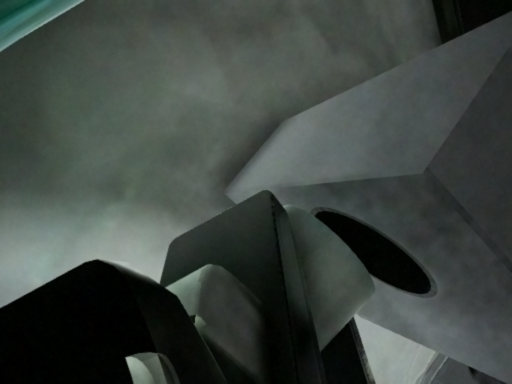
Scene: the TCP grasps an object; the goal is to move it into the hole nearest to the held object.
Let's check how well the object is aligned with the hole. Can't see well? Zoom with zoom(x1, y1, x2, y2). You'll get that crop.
zoom(200, 74, 510, 384)
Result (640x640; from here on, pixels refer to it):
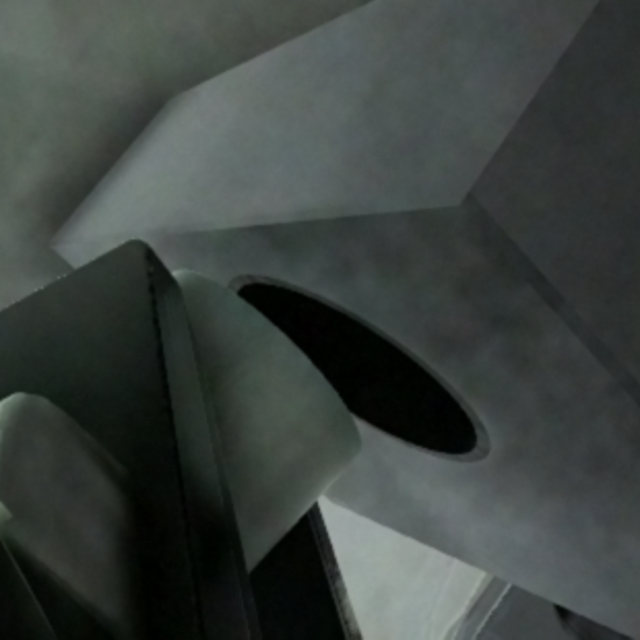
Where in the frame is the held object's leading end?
(260, 362)
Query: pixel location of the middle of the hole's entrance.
(347, 369)
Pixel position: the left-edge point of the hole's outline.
(236, 293)
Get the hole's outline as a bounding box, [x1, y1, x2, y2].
[237, 283, 476, 453]
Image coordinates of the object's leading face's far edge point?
(247, 388)
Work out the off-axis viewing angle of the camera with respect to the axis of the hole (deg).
73
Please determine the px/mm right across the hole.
11.5
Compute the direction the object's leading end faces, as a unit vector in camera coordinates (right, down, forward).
[0.72, -0.65, 0.23]
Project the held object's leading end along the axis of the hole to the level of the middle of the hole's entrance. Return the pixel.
(287, 325)
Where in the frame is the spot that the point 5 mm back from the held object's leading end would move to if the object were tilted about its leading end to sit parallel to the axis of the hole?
(229, 406)
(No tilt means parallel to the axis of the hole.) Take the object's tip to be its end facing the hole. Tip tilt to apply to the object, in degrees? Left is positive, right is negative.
+8°
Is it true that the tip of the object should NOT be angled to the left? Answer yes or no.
no
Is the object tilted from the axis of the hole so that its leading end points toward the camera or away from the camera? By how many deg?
1° away
